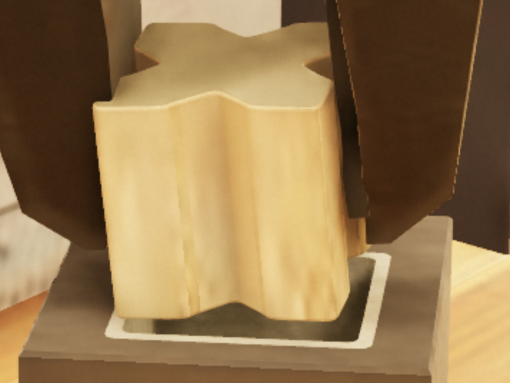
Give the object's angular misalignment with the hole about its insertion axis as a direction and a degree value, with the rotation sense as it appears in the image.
clockwise 6 deg

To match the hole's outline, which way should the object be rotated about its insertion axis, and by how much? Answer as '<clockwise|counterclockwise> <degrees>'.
counterclockwise 6

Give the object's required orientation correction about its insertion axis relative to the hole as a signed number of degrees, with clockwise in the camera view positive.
-6°

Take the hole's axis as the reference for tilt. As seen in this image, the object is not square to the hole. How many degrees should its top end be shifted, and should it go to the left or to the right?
6 degrees, to the right

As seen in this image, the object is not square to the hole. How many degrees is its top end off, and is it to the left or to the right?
6 degrees, to the left

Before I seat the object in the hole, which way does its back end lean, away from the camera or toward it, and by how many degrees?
Toward the camera, by 4 degrees.

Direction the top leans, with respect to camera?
Toward the camera.
